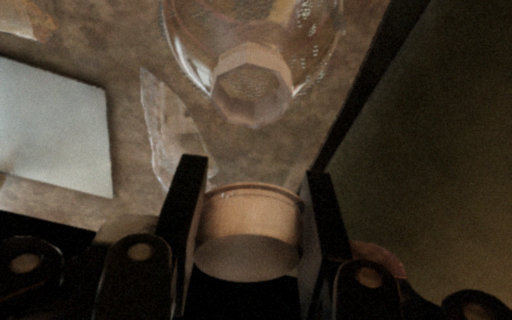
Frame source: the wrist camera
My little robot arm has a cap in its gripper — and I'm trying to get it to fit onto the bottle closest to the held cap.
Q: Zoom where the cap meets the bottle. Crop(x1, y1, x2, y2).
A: crop(70, 30, 360, 320)
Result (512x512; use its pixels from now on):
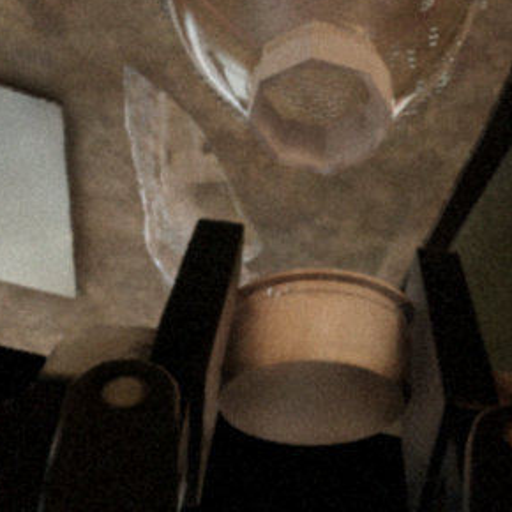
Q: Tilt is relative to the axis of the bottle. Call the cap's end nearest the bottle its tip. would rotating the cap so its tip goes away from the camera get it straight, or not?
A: yes
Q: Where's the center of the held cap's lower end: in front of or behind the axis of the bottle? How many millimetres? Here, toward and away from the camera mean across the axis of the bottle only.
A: 13.7 mm behind
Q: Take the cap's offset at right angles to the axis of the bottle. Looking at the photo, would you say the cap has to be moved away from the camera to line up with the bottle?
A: No
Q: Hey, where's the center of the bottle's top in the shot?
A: [319, 120]
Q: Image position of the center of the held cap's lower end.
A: [317, 323]
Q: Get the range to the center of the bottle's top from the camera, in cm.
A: 13.6 cm
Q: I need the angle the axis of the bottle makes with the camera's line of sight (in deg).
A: 38.4
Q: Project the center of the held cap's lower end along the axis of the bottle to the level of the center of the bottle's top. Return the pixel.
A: [319, 179]
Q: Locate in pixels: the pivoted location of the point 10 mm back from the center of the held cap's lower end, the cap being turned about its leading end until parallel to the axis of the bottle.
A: [317, 379]
